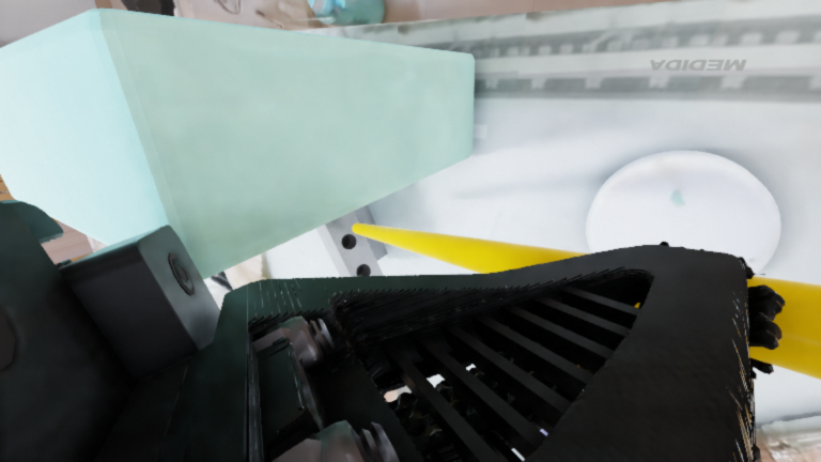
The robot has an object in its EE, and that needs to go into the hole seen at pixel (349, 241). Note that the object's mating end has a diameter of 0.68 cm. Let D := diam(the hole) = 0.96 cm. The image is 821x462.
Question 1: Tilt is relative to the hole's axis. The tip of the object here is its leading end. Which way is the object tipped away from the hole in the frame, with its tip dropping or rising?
rising
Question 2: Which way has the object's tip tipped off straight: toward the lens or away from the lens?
Toward the lens, by 5°.
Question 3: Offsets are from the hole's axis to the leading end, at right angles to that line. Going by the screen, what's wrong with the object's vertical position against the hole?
It's high
